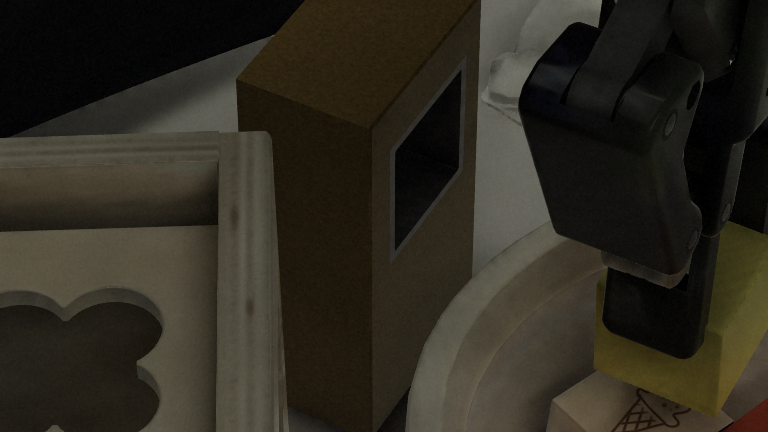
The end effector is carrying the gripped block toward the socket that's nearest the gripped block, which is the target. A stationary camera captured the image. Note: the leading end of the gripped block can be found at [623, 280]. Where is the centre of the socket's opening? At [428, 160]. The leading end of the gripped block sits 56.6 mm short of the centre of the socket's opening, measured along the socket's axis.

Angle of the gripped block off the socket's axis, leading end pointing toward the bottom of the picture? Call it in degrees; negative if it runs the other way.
0
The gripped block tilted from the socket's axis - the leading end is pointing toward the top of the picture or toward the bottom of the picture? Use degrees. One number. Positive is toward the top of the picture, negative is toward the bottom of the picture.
0
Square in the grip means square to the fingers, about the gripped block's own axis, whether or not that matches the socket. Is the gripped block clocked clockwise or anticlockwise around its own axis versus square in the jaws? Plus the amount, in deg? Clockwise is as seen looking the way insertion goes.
Anticlockwise, 10°
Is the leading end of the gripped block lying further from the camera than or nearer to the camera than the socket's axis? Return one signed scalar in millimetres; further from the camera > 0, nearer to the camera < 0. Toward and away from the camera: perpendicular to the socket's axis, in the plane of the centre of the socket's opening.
-10.1
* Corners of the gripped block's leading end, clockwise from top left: [654, 190], [650, 276], [592, 369], [595, 284]
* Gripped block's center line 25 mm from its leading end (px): [727, 321]
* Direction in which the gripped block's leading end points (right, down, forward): [-0.88, -0.35, 0.34]
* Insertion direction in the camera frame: [-0.88, -0.34, 0.34]
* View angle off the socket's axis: 70°
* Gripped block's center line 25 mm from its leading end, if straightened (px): [727, 320]
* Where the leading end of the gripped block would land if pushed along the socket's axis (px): [399, 194]
